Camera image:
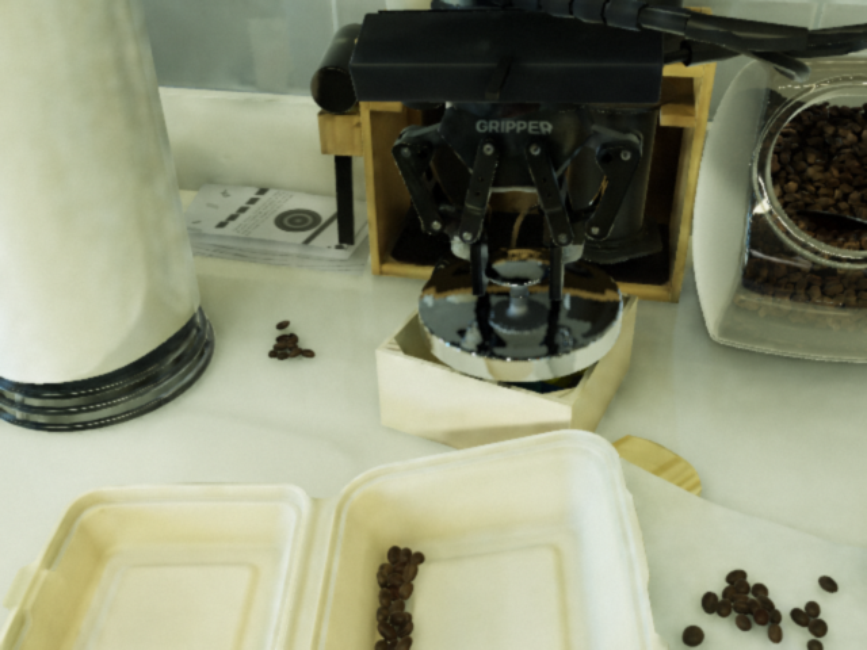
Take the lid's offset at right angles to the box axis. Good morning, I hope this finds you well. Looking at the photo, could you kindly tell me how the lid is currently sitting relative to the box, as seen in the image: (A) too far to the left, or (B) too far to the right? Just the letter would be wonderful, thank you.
B
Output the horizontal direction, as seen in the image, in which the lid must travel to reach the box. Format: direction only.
left
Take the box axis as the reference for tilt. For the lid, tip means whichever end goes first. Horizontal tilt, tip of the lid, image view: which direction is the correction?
Left
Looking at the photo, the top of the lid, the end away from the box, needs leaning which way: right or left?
right
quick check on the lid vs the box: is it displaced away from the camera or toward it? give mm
toward the camera, 12.3 mm
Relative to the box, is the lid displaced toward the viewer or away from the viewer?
Toward the viewer
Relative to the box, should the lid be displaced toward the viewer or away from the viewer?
Away from the viewer
